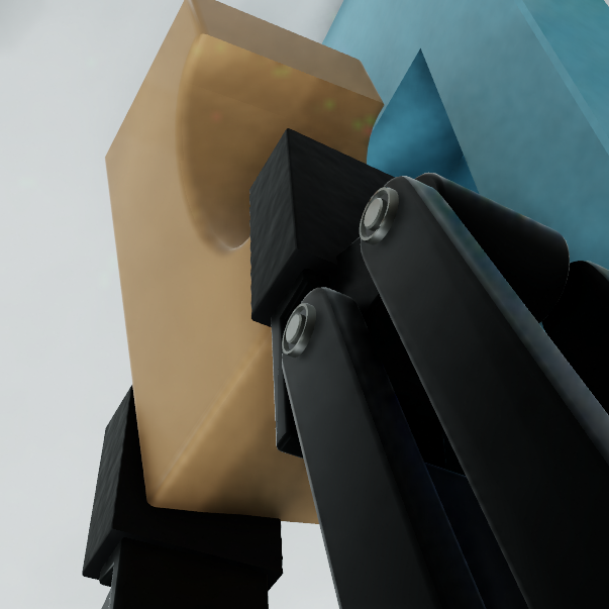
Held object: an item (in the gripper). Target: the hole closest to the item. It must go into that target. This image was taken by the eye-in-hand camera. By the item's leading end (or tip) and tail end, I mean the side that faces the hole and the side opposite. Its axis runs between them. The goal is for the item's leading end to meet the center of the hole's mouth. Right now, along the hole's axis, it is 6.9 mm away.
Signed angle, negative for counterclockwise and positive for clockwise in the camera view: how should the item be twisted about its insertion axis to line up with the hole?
2°

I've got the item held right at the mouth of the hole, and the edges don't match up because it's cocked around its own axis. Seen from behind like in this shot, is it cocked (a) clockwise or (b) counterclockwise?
b

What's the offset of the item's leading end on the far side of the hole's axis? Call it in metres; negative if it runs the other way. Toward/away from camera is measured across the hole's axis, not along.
-0.004

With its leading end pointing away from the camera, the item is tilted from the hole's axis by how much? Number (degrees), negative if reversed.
9

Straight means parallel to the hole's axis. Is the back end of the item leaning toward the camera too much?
Yes

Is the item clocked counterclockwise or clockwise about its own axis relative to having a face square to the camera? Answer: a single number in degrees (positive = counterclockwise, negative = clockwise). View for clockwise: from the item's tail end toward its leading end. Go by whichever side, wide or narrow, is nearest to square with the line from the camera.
-35
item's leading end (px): [369, 266]
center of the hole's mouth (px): [411, 244]
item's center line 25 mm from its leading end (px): [197, 220]
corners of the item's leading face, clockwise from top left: [364, 61], [528, 362], [376, 529], [271, 207]
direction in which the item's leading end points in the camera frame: [0.82, 0.24, 0.52]
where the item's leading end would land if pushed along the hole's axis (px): [414, 278]
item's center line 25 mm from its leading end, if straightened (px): [187, 217]
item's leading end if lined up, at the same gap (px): [367, 232]
